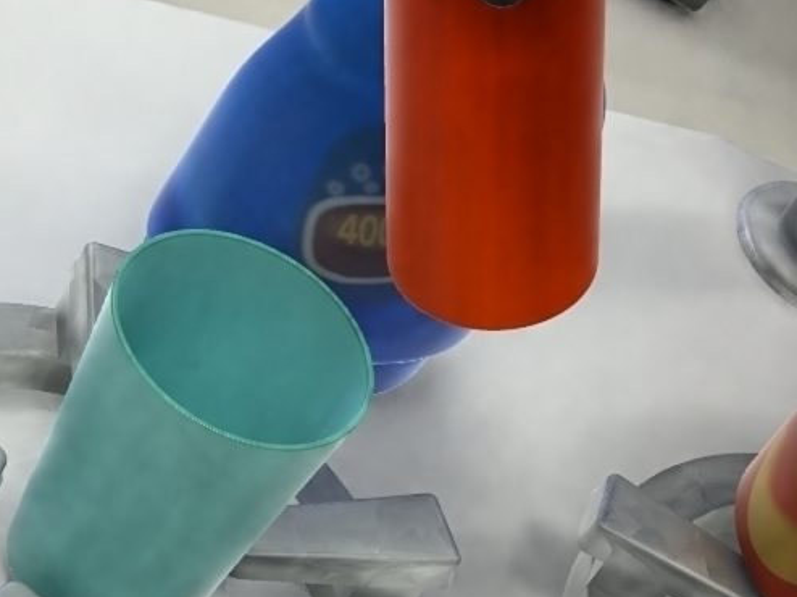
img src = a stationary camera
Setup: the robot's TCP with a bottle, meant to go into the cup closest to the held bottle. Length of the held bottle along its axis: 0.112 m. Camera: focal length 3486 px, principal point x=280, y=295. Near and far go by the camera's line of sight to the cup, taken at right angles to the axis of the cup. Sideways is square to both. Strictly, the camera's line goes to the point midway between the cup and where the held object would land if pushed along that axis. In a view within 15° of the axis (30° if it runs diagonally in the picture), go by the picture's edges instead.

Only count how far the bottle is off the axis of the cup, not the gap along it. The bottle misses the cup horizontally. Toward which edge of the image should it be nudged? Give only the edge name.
left
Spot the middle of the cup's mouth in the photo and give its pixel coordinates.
x=244, y=337
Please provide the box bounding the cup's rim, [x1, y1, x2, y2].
[118, 234, 367, 444]
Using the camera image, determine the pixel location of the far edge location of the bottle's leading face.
x=526, y=193
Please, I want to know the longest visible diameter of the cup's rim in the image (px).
273 px
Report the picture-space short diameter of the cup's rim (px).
179 px
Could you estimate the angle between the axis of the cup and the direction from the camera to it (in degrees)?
49 degrees
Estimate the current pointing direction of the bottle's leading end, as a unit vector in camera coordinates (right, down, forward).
[0.04, 0.72, 0.69]
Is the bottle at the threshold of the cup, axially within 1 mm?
No
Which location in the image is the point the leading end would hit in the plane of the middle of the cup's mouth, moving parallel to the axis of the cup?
x=403, y=393
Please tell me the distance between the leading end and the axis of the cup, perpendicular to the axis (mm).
29.8 mm
